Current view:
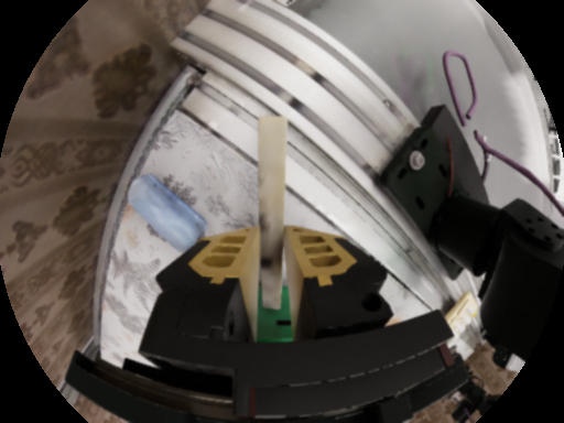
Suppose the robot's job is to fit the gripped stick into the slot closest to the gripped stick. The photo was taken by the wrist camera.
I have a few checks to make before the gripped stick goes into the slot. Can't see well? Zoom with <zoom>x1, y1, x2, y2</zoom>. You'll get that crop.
<zoom>200, 230, 320, 350</zoom>
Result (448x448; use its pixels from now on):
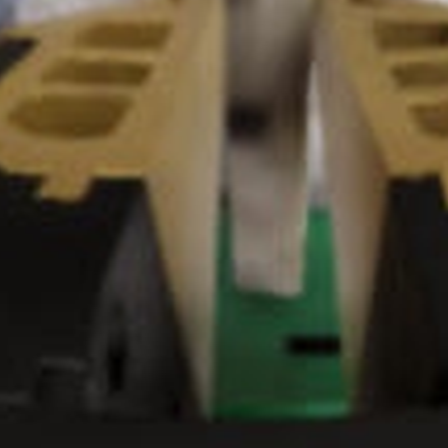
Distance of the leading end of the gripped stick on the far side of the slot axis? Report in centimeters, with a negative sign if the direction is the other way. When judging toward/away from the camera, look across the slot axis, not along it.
+0.91
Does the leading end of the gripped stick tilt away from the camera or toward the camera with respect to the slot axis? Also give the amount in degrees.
Away, 8°
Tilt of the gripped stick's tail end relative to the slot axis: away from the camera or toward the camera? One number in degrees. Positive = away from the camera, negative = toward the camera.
-8
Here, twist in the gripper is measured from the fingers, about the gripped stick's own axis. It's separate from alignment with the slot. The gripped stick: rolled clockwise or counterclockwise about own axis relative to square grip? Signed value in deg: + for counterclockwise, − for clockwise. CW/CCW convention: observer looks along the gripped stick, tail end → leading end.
-10
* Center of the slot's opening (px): [330, 345]
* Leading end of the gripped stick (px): [268, 287]
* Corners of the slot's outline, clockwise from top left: [291, 337], [367, 336], [370, 353], [292, 354]
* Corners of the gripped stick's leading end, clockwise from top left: [237, 278], [302, 286], [300, 297], [234, 289]
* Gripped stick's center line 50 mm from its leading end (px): [267, 103]
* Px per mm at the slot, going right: 5.0
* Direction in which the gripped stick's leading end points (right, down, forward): [-0.03, 0.91, 0.42]
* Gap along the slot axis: 0.74 cm
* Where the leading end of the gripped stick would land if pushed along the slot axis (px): [267, 311]
